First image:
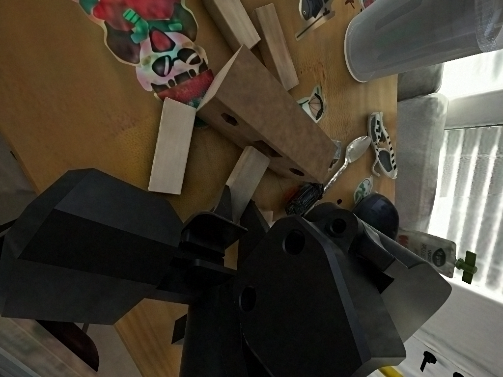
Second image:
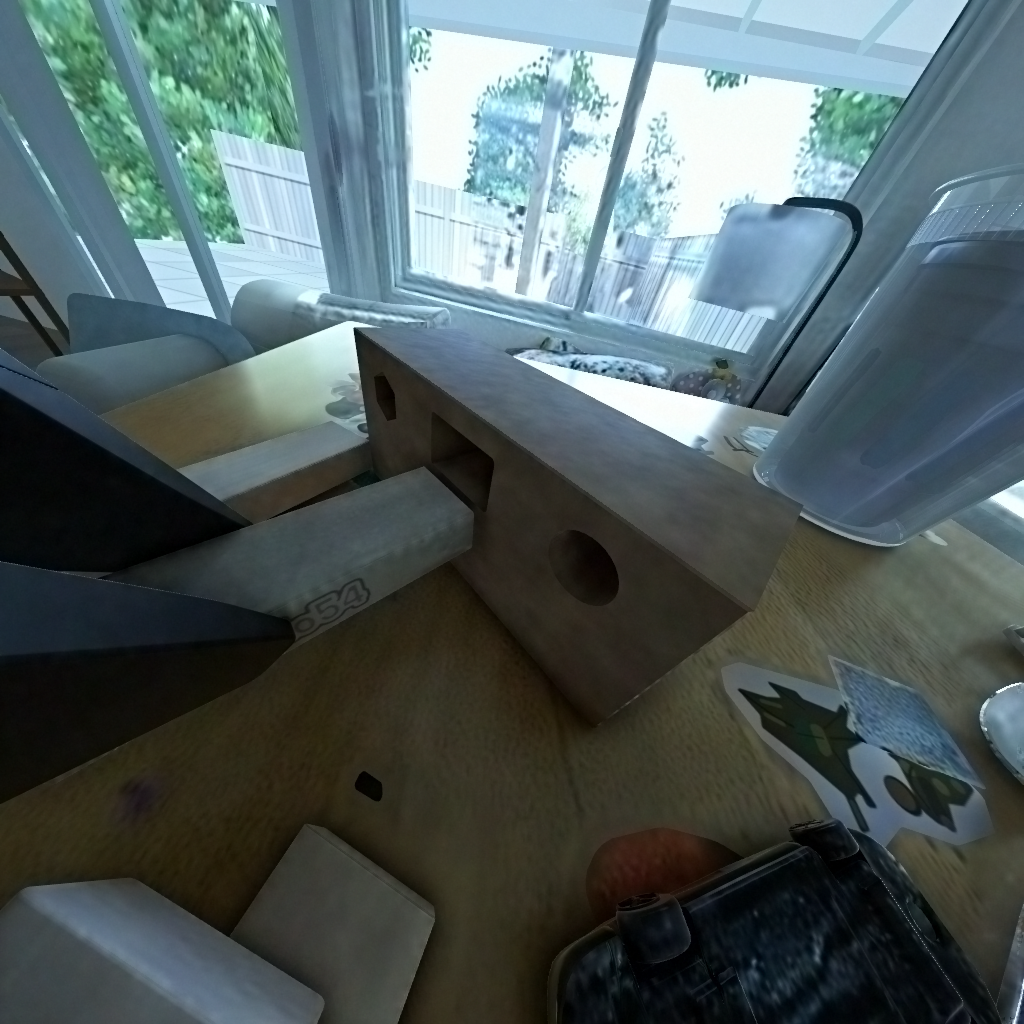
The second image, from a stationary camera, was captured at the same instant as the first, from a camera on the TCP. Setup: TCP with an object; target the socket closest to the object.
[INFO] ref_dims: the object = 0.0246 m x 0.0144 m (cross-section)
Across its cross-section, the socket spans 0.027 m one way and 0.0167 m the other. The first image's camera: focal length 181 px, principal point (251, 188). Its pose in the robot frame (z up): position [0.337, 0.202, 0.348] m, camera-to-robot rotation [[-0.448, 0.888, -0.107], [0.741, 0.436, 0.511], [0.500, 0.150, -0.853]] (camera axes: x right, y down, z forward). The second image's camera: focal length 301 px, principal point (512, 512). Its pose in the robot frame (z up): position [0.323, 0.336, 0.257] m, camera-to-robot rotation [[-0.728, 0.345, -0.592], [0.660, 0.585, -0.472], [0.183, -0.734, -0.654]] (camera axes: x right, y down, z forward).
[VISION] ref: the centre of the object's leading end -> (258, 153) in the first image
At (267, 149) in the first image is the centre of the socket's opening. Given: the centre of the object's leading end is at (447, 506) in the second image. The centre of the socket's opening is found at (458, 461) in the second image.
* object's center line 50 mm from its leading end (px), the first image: (233, 199)
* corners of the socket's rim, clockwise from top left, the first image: (251, 141), (262, 140), (283, 157), (272, 157)
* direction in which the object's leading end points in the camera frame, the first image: [0.47, -0.88, 0.05]
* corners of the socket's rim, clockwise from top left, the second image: (431, 410), (495, 460), (485, 514), (431, 462)
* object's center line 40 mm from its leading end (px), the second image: (289, 577)
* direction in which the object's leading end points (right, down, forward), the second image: [0.73, -0.39, 0.56]
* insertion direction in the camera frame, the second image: [0.73, -0.35, 0.59]
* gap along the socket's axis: 3.1 mm
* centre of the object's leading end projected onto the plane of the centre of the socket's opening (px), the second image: (456, 502)
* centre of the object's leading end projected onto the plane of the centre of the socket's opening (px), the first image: (259, 150)
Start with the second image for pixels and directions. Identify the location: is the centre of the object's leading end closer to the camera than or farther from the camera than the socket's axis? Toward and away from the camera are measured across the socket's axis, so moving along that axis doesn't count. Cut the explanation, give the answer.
farther
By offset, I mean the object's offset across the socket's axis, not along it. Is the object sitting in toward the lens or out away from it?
out
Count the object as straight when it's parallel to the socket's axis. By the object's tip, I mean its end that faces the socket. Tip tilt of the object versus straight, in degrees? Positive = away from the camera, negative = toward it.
-2°
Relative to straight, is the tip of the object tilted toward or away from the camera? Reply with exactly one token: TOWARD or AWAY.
TOWARD
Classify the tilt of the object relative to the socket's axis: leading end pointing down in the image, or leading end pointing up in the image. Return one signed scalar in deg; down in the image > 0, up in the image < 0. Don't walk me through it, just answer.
-3
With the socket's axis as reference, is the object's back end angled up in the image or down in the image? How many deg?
down, 3°
